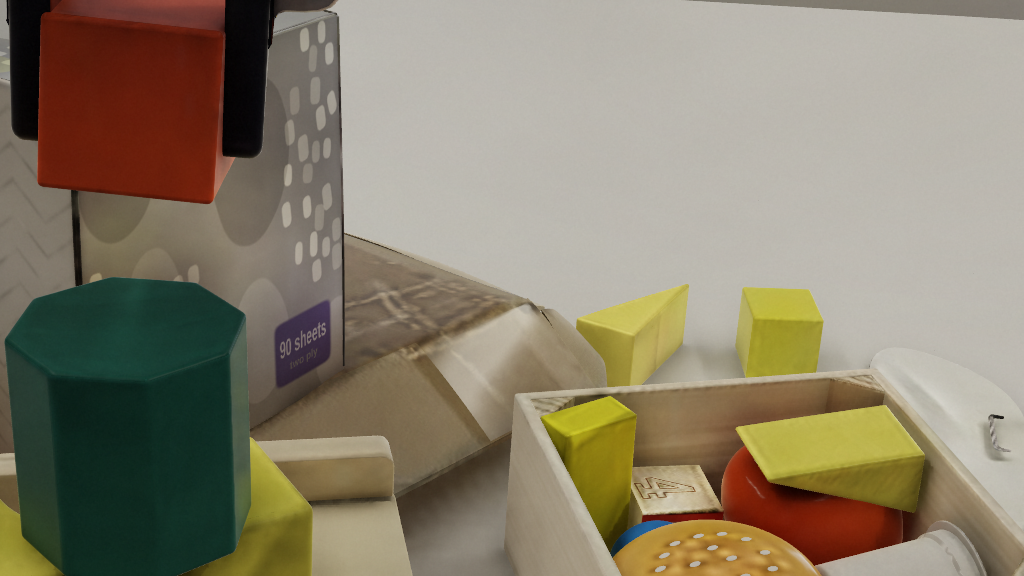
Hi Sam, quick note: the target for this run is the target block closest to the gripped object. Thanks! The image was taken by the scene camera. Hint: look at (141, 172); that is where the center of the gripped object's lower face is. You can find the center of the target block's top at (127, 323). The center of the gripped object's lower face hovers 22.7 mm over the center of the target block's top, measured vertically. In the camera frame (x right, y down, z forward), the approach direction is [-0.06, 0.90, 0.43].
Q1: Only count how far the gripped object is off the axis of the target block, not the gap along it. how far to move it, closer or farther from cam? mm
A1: closer, 11.9 mm
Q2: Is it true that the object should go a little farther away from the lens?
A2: No
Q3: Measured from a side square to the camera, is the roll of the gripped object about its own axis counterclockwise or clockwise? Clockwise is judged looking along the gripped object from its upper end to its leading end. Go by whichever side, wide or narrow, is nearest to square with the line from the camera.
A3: Clockwise
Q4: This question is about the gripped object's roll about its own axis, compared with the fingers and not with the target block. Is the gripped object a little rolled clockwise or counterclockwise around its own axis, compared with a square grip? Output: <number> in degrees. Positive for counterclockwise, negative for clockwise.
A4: -4
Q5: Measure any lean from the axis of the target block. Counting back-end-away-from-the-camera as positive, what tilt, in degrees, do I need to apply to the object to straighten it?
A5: -6 degrees
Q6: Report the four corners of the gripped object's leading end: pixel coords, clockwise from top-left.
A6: (76, 142), (236, 159), (212, 206), (34, 188)
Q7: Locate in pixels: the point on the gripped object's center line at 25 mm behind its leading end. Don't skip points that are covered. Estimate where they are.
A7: (147, 27)
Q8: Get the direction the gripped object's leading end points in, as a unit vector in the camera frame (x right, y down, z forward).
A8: [-0.12, 0.94, 0.33]
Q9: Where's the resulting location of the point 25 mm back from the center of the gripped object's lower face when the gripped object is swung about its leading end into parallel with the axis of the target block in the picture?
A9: (135, 31)
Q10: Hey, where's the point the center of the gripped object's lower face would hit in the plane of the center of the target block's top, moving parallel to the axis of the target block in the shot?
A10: (145, 292)
